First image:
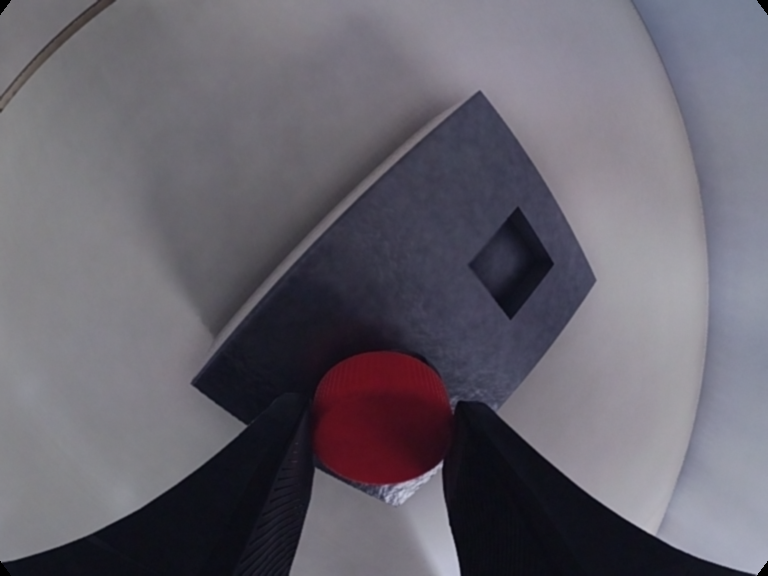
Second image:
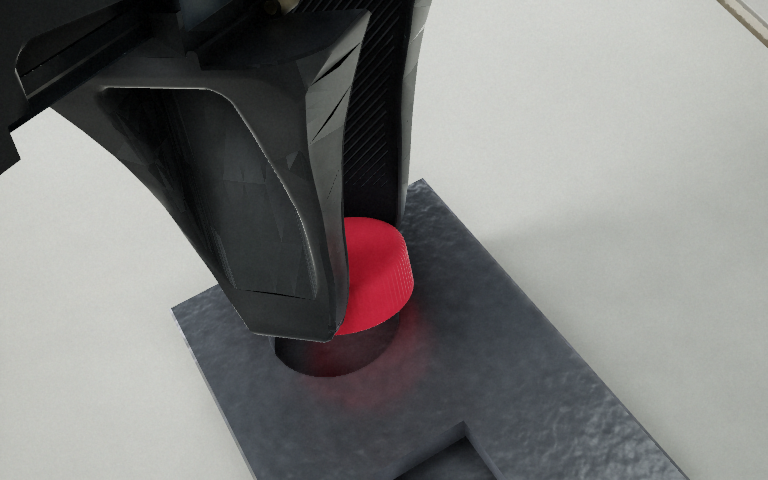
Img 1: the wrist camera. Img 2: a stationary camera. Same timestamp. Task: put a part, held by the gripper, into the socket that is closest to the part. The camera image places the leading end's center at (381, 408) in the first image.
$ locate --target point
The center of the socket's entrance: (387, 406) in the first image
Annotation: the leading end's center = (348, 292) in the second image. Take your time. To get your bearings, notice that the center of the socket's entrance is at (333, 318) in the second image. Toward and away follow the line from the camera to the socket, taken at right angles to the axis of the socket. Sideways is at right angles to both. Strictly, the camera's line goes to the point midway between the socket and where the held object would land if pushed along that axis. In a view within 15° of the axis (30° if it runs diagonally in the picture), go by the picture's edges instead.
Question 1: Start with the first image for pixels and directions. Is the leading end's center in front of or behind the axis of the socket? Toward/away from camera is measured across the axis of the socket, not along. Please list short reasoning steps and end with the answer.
The first image: leading end at (381, 408), socket at (387, 406)
The second image: leading end at (348, 292), socket at (333, 318)
Let g be the gap along the axis, d the offset away from the first image's camera, and s the offset to the right in the first image
s ≈ -1.7 mm
In the first image it looks -0.3 mm out along the axis: 0.59 g + 0.81 d + 0.01 s = -0.3
In the second image it looks 5.1 mm across the axis (right is positive): -0.99 d - 0.11 s = 5.1
Solving: g = 6.3 mm, d = -5.0 mm
Answer: in front
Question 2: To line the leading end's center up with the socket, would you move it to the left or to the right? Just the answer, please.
right
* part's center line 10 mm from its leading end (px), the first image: (381, 438)
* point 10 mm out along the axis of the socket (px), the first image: (401, 427)
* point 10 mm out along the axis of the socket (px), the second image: (324, 293)
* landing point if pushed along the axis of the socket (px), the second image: (352, 308)
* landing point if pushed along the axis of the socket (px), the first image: (373, 395)
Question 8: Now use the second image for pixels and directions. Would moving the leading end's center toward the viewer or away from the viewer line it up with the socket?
toward
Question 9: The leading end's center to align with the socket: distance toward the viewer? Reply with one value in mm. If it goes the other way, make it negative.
1.2
